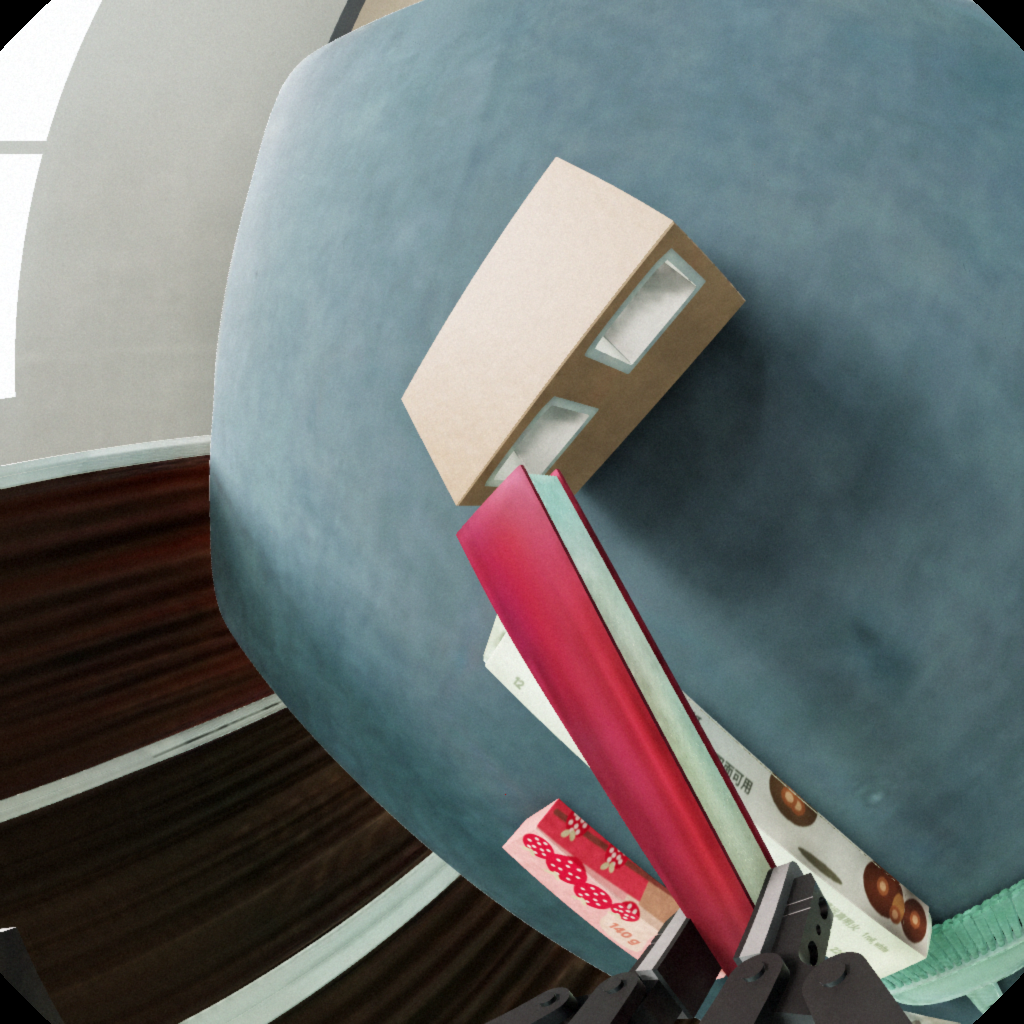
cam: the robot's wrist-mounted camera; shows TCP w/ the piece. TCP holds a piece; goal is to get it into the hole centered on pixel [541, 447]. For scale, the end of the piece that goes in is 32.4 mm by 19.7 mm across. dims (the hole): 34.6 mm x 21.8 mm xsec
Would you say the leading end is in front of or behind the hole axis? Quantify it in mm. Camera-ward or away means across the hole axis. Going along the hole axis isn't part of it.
14.6 mm in front
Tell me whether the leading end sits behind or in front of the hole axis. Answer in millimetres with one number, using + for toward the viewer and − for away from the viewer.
14.6
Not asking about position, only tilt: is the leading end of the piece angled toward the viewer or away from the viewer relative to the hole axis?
Toward
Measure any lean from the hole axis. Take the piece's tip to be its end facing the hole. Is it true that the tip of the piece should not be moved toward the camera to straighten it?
Yes
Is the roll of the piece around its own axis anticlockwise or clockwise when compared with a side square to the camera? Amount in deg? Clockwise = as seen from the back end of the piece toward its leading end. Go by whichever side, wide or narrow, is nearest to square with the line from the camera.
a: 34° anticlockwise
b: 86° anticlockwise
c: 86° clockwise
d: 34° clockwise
a
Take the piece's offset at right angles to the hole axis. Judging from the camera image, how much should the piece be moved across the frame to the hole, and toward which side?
18.9 mm toward the right
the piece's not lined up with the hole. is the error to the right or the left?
to the left
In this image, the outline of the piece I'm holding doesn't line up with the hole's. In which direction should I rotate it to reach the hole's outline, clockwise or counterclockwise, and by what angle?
Counterclockwise, 3°.
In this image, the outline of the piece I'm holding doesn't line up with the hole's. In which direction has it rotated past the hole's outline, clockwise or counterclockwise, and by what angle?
Clockwise, 3°.
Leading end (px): [506, 501]
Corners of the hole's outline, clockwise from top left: [549, 404], [590, 415], [534, 482], [491, 479]
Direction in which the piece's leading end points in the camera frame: [-0.47, -0.79, 0.40]
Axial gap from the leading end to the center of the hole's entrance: 18.6 mm
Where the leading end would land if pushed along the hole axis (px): [480, 457]
